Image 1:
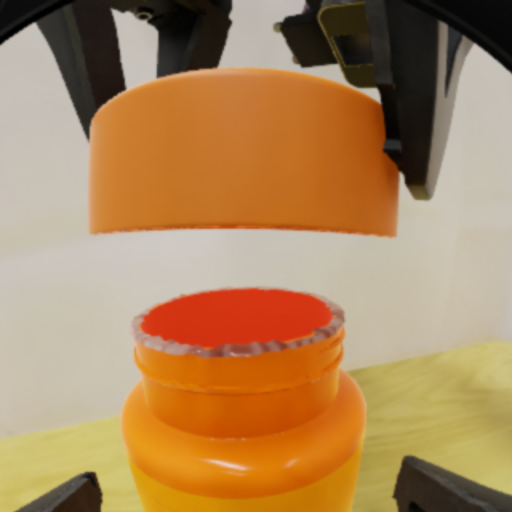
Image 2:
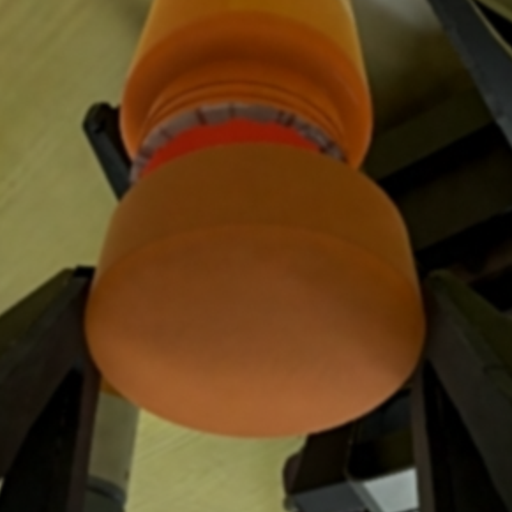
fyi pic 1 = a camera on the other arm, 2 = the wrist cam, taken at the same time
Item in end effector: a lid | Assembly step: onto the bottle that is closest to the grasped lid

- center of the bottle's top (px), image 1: (237, 309)
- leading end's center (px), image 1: (242, 228)
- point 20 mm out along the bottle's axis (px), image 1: (232, 201)
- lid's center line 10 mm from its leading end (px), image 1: (243, 170)
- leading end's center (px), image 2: (256, 267)
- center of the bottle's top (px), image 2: (241, 196)
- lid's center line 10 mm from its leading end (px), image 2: (255, 313)
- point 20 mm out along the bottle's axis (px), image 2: (236, 283)
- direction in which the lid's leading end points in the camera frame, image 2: [0.02, -0.49, 0.87]
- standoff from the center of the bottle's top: 15.3 mm
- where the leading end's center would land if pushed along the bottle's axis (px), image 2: (258, 203)
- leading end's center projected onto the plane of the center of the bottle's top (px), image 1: (246, 313)
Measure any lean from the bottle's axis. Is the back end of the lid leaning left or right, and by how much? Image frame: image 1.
Right, 3°
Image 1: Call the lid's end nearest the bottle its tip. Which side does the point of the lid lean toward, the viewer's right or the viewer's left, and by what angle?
The viewer's left, 3°
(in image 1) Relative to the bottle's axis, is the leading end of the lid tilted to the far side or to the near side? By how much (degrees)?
4° to the near side
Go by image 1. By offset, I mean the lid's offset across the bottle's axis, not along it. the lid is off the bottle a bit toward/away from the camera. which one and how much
toward, 3.2 mm
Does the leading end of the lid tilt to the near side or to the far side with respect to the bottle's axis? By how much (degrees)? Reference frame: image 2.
5° to the far side
